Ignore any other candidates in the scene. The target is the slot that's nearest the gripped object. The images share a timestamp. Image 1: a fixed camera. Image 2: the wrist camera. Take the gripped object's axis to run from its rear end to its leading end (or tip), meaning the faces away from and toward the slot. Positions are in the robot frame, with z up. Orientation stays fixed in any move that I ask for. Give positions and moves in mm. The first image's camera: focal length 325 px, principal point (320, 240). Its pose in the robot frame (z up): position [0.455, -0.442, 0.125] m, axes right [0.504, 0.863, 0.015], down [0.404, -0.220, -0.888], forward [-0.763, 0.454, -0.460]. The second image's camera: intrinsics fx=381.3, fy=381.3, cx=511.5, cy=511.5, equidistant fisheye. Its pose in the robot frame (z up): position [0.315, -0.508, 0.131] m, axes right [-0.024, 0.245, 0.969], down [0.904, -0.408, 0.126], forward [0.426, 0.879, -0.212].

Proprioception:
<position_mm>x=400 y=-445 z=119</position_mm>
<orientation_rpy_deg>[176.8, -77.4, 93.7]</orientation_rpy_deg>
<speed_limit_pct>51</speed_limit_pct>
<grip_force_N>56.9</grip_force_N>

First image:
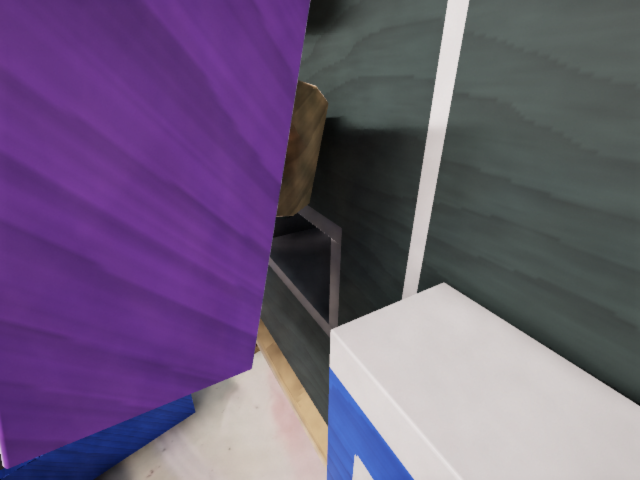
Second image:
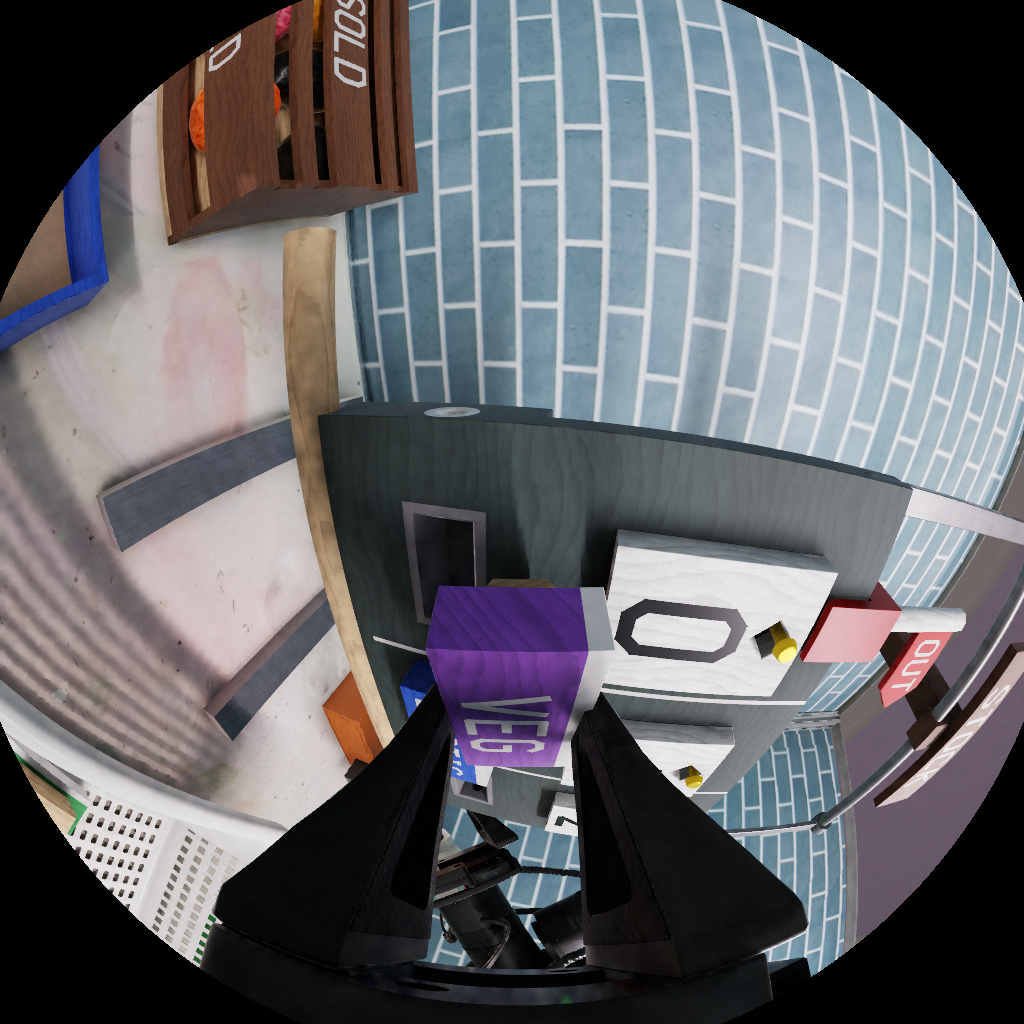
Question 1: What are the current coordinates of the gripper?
x=400 y=-445 z=119

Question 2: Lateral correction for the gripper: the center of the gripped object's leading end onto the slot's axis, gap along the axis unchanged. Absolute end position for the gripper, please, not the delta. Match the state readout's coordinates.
x=394 y=-445 z=92
